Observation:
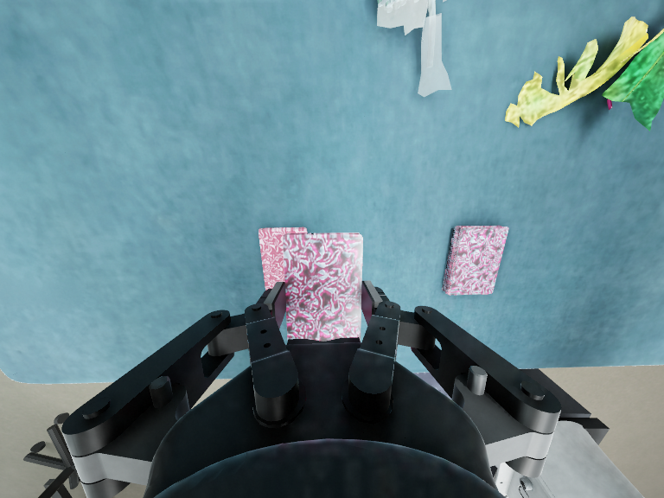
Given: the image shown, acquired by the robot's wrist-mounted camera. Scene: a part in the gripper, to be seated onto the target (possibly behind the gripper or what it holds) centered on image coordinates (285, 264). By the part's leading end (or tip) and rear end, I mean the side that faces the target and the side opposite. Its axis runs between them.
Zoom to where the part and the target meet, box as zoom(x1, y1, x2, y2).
zoom(190, 120, 450, 380)
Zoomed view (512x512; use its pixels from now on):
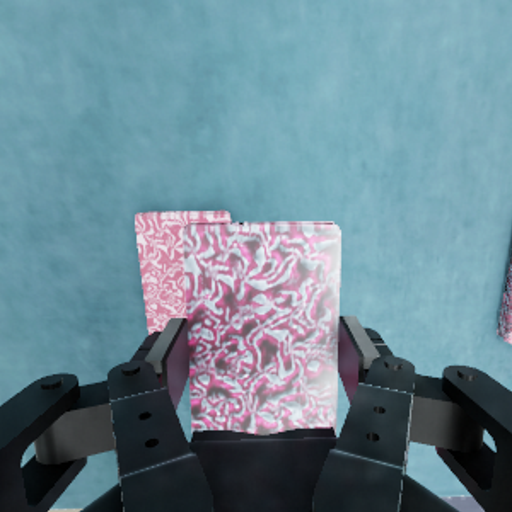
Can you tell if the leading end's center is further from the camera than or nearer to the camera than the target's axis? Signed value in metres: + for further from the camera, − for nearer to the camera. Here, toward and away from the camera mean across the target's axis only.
-0.030
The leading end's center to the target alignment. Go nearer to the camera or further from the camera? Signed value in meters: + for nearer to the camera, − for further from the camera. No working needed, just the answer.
-0.030
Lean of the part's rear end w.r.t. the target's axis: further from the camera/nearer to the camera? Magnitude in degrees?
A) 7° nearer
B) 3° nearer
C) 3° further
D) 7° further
A
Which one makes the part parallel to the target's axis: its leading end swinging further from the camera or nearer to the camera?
Nearer
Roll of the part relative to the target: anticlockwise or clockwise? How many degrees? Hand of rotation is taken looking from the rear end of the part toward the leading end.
0°
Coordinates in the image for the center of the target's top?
(187, 283)
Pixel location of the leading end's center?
(263, 336)
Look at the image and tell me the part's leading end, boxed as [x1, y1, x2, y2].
[182, 221, 338, 441]
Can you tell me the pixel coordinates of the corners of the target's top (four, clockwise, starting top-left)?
(132, 215), (230, 213), (237, 345), (149, 347)
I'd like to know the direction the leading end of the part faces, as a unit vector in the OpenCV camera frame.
[-0.04, -0.17, 0.99]
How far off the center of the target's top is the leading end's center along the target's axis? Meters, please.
Hard to tell from this far: roughly 0.076 to 0.103 m. A closer look would help.
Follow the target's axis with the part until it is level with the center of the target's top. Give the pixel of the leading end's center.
(264, 259)
